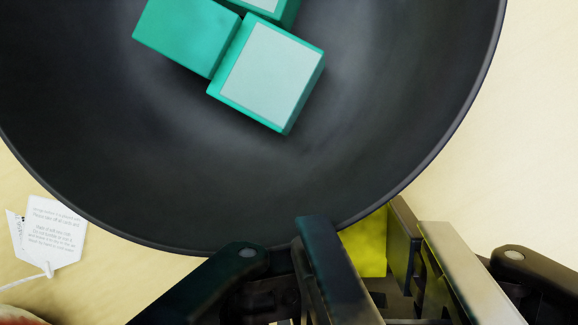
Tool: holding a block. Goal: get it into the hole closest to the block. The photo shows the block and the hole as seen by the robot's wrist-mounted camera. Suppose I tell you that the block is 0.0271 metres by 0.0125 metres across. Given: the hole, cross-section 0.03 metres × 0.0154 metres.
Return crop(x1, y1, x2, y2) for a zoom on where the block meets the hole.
crop(270, 185, 410, 325)
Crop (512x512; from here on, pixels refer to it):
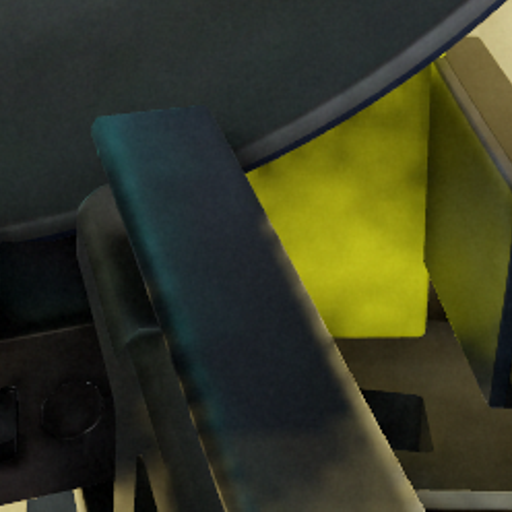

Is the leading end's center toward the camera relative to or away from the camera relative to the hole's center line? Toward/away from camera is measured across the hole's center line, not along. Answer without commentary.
Away

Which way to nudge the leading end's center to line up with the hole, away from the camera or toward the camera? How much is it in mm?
Toward, 6.0 mm

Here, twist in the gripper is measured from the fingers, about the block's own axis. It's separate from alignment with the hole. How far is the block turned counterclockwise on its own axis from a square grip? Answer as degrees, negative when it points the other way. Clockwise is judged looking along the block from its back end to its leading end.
7

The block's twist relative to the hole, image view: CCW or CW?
CCW

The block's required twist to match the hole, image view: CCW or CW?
CW

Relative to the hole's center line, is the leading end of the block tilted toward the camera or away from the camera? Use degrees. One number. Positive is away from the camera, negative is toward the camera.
1

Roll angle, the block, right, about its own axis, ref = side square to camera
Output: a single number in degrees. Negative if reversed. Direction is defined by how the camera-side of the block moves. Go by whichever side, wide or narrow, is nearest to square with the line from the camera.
18

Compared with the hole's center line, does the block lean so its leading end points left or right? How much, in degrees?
0 degrees

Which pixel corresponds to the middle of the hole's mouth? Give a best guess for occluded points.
[281, 407]

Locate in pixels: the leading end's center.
[286, 319]

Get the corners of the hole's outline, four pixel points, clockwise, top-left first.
[146, 366], [423, 395], [434, 454], [131, 420]

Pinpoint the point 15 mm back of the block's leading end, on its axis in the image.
[295, 183]

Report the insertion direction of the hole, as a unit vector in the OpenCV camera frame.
[-0.05, 1.00, 0.08]

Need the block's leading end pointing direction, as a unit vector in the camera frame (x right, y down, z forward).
[-0.05, 0.99, 0.10]

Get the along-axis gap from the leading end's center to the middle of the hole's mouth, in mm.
7.4 mm

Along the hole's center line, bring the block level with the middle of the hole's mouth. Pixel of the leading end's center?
[282, 386]

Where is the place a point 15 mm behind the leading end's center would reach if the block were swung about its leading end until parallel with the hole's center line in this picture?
[295, 182]
